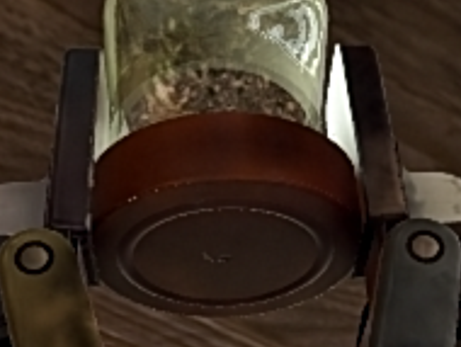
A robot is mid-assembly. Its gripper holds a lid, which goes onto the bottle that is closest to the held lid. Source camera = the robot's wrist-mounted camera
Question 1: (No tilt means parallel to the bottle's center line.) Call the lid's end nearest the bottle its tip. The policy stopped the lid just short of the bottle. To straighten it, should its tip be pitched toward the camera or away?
Its tip should be pitched away from the camera.
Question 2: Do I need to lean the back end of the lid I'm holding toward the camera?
Yes.
